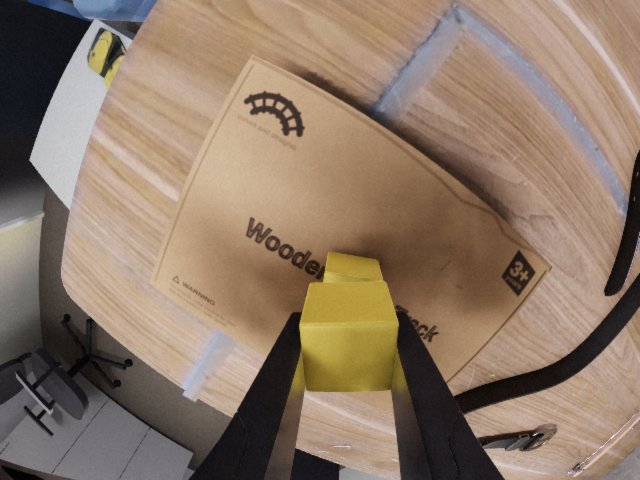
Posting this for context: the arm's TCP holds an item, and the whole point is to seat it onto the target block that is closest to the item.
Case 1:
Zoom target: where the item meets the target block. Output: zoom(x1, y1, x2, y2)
zoom(220, 190, 460, 430)
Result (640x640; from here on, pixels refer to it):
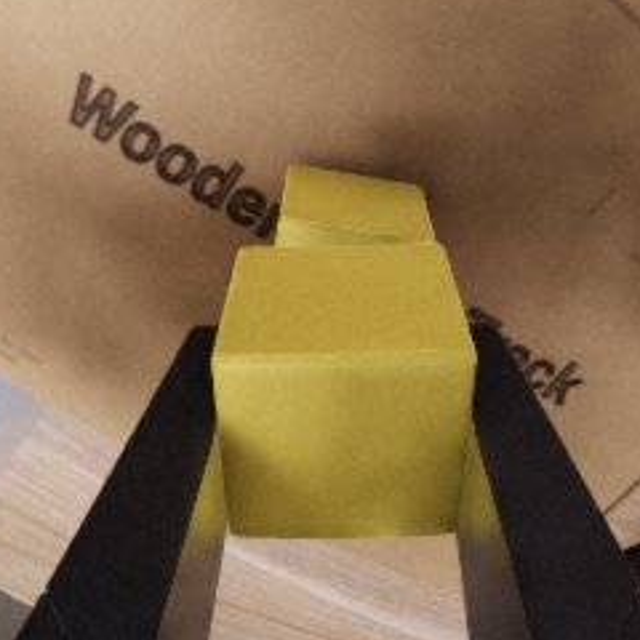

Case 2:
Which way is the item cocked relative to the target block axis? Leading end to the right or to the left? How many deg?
left, 1°

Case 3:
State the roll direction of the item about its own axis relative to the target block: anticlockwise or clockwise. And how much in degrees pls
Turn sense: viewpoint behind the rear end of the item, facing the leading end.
anticlockwise, 12°

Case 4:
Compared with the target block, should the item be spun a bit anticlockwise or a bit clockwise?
clockwise

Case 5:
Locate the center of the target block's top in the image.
(344, 300)

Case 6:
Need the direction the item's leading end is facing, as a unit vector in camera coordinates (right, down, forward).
[0.07, -0.29, 0.95]

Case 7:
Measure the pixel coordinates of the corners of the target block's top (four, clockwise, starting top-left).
(279, 216), (439, 243), (402, 374), (255, 350)

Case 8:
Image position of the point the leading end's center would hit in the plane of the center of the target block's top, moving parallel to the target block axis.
(341, 247)

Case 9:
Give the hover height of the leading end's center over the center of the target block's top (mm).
24.5 mm

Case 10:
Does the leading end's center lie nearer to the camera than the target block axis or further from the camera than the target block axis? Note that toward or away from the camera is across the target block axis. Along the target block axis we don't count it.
nearer

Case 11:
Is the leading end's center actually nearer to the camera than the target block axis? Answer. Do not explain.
yes

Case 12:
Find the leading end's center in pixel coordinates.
(341, 331)
